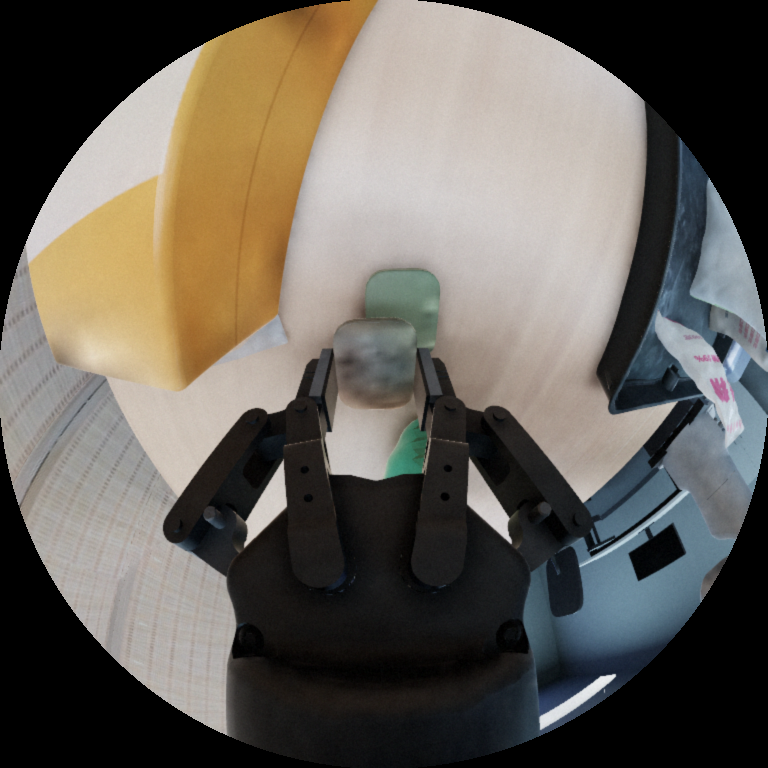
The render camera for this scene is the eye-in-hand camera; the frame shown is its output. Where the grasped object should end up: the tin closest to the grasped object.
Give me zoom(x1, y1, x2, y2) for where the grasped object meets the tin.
zoom(210, 220, 470, 480)
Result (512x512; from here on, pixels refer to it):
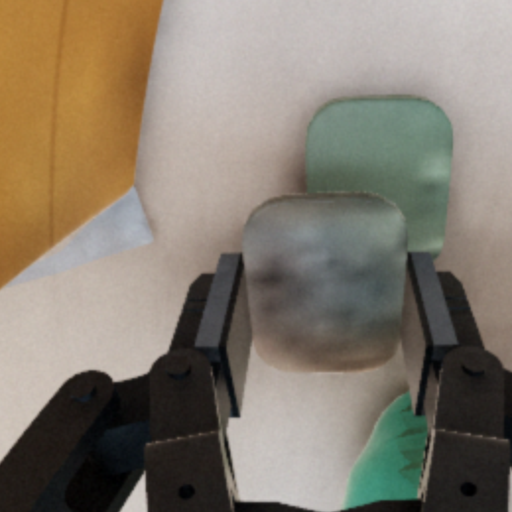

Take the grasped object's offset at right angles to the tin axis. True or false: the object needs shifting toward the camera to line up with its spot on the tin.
True

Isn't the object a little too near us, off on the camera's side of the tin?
No

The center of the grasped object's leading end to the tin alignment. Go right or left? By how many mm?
right, 17 mm

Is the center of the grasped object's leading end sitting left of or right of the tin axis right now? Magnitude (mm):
left, 17 mm

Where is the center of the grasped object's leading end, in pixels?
(325, 287)

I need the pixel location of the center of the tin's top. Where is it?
(379, 193)

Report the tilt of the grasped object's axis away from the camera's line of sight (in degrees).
34°

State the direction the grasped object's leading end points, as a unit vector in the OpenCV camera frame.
[-0.03, -0.61, 0.79]

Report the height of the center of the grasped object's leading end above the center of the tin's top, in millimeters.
21 mm

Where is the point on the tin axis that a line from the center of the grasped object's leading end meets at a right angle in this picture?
(389, 228)

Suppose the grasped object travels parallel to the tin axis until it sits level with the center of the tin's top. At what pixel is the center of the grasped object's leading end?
(323, 247)
